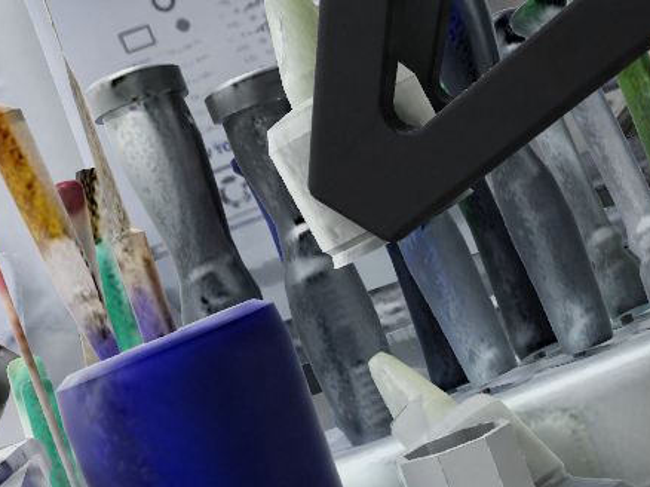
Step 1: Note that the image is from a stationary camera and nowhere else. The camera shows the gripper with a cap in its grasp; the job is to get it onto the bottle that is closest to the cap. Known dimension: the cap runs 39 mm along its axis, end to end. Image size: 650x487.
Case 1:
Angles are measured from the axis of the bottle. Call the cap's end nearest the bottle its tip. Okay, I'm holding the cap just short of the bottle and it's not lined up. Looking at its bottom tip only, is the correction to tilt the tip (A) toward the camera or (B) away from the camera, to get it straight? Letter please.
A

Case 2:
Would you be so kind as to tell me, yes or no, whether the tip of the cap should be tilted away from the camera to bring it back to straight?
No

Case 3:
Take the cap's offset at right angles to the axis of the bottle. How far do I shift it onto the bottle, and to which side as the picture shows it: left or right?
4.2 mm to the left

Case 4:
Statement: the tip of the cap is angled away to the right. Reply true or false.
true

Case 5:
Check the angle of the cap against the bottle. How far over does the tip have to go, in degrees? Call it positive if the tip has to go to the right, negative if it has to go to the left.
-8°

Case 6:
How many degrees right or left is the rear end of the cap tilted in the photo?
8° left.
